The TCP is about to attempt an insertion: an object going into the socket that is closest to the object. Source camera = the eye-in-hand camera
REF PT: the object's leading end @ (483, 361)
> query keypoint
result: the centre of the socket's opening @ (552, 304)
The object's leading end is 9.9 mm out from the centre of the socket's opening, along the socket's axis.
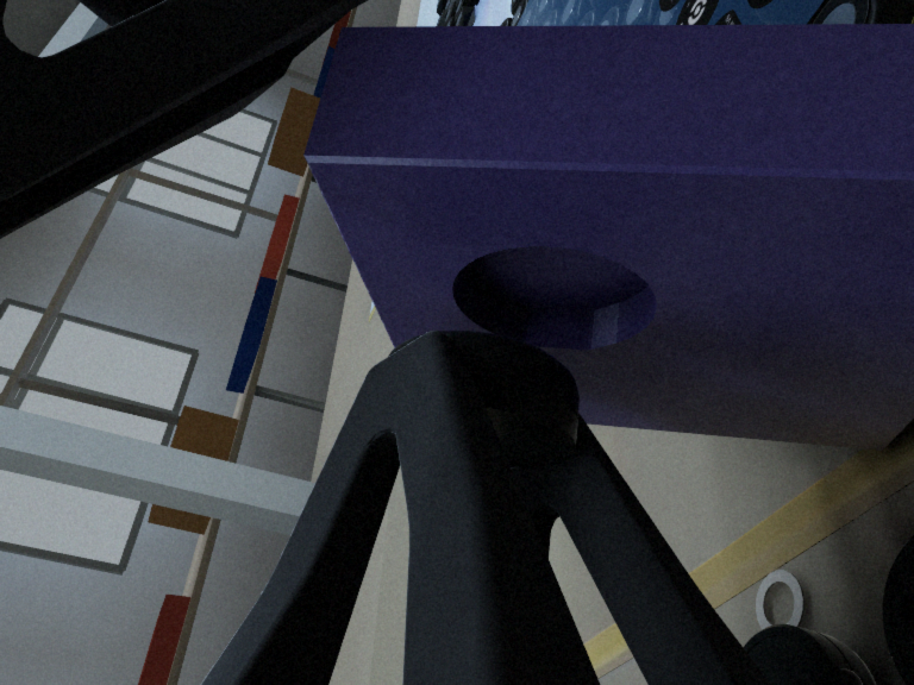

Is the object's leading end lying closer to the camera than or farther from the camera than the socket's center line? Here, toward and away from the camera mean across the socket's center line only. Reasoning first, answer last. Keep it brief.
Leading end at (483, 361), socket at (552, 304)
Gap along the axis ≈ 9.9 mm
Pushed straight in, it lands at (492, 304)
Its miss has a component of 7.8 px farther from the camera
Scale that way ≈ 3.15 px/mm
Offset = 7.8 / 3.15 = 2.5 mm
=> farther
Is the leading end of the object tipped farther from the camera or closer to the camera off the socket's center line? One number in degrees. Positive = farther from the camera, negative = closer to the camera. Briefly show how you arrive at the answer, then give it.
If it were straight, the object would be seen about 65° from end-on
It's seen about 66° from end-on
Its tail end leans 66 - 65 = 1° farther from the camera, so its leading end points closer to the camera
=> -1
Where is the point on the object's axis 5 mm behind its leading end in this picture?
(478, 391)
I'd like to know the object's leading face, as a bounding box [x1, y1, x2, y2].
[399, 321, 569, 395]
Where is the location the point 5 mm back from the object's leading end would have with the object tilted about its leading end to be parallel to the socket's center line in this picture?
(478, 391)
